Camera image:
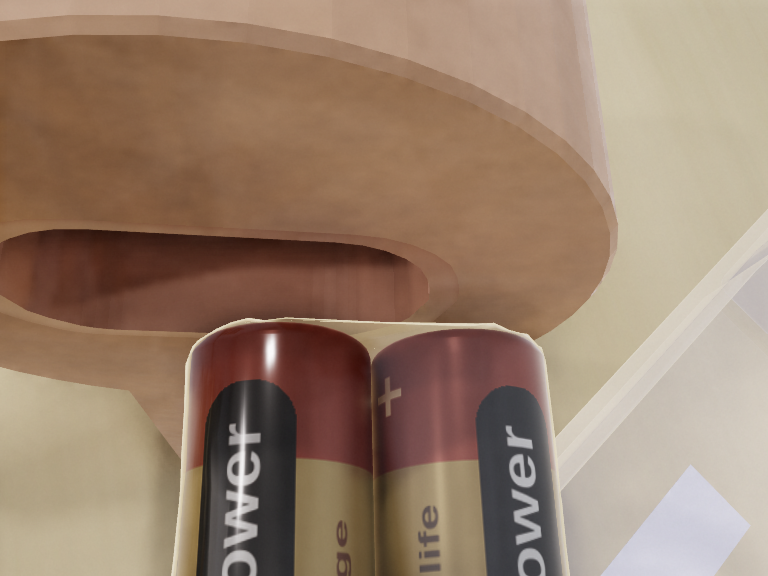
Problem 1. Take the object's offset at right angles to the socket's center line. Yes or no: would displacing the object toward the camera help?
Yes
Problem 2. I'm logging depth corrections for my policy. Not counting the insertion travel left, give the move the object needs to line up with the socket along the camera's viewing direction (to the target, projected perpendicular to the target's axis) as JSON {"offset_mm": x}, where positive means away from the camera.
{"offset_mm": -3.6}
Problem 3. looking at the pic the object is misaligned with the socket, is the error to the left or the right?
to the right
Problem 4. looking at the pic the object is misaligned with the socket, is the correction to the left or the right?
to the left
